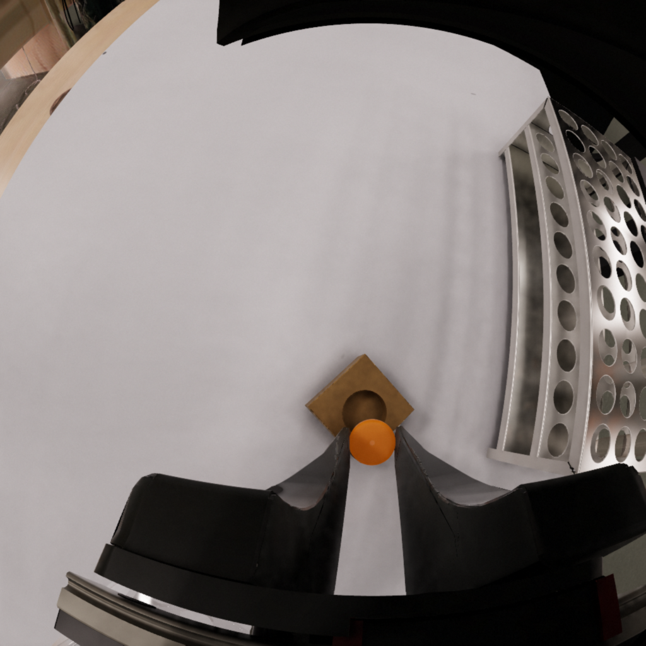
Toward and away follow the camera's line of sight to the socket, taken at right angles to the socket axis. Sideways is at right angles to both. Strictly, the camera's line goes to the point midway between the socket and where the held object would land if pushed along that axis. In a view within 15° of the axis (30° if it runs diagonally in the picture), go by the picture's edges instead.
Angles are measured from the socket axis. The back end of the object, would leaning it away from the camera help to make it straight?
Yes
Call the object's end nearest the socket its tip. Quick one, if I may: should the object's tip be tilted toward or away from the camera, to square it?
Toward
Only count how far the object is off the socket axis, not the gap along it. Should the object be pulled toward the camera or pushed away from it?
pulled
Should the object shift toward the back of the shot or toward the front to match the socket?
Toward the front
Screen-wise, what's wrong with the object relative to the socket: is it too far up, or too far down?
It's too far down on the screen.
